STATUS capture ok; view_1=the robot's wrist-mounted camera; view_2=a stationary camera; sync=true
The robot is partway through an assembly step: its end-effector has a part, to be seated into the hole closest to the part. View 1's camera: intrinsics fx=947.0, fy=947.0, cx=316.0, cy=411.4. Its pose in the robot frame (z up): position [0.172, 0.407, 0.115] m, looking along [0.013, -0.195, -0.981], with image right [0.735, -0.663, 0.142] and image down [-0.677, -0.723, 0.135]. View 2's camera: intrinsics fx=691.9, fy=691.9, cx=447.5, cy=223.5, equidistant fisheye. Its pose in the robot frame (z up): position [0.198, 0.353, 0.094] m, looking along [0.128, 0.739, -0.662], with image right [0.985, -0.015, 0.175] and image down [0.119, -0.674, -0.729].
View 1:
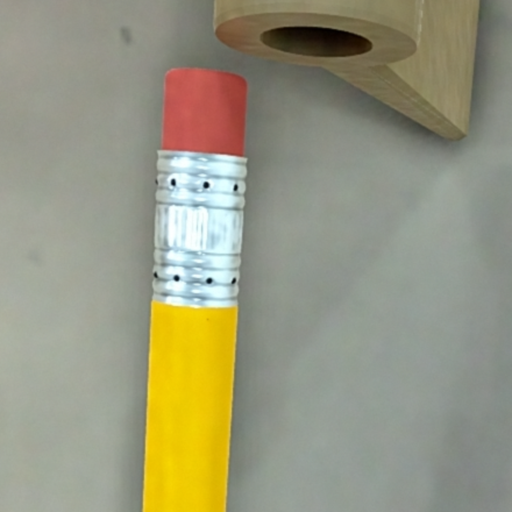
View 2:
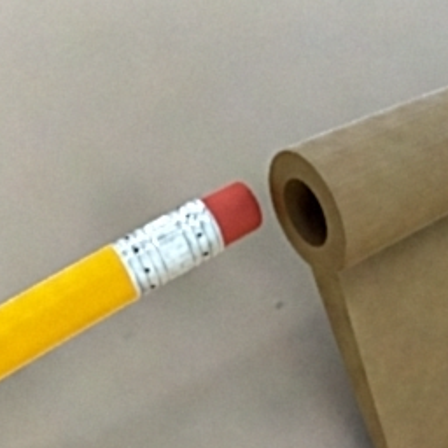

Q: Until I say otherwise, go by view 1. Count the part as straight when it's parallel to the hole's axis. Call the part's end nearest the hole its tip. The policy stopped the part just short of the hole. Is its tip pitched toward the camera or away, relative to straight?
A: Its tip is pitched toward the camera.

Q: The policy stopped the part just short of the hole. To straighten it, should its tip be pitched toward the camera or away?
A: Its tip should be pitched away from the camera.

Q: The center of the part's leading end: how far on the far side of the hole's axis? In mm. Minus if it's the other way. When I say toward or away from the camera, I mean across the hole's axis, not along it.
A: 2.7

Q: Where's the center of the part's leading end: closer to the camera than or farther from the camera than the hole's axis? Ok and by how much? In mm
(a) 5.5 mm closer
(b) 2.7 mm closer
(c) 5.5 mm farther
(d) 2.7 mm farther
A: d

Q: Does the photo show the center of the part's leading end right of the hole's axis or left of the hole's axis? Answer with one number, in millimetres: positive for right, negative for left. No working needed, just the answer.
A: -8.4

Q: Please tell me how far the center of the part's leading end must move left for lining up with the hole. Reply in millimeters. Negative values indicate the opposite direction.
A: -8.4
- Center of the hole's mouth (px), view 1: x=316, y=42
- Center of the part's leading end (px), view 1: x=206, y=73
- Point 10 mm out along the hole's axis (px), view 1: x=307, y=173
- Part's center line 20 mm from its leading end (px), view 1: x=194, y=321
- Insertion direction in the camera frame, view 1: [0.07, -0.99, -0.13]
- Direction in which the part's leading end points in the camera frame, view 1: [0.08, -0.97, -0.21]
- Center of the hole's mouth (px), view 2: x=304, y=213
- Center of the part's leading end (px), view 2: x=250, y=203
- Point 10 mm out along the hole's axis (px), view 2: x=233, y=246
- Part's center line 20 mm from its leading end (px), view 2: x=111, y=278
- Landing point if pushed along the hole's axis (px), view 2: x=266, y=196
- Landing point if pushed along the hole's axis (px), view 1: x=208, y=41
